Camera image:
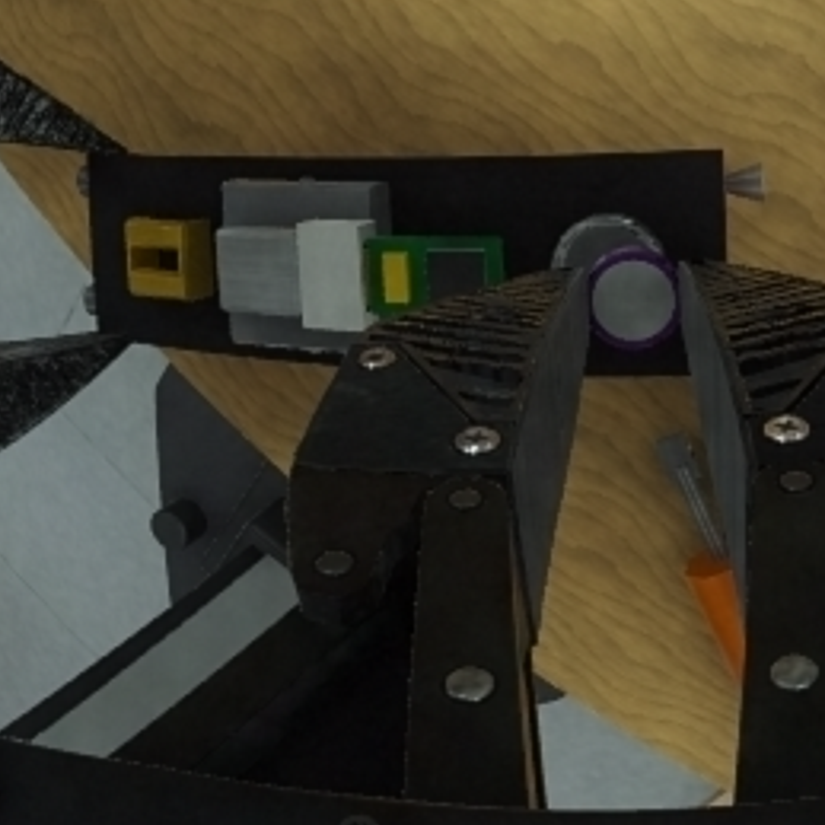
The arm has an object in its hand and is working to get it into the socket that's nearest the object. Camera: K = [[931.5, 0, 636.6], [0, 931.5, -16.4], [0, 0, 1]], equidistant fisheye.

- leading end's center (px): (634, 292)
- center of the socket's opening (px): (606, 272)
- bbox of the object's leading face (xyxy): [586, 245, 681, 339]
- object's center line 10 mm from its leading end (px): (633, 300)
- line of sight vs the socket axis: 13°
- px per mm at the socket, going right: 5.0
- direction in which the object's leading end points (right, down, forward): [0.01, 0.19, 0.98]
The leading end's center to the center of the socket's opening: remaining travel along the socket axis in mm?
Unclear when looking along the axis: roughly 0 to 16 mm. A side view would help.
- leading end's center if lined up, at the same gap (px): (598, 282)
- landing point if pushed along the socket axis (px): (640, 282)
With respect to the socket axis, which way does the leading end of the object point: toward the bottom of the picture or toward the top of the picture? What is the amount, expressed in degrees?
3° down
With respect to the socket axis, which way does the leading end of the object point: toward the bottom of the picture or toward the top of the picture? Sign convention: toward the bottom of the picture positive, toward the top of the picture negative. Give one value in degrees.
3
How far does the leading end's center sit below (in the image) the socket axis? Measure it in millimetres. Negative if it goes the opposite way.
1.9
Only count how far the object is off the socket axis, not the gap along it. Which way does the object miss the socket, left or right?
right
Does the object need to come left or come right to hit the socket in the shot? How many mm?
Left, 6.7 mm
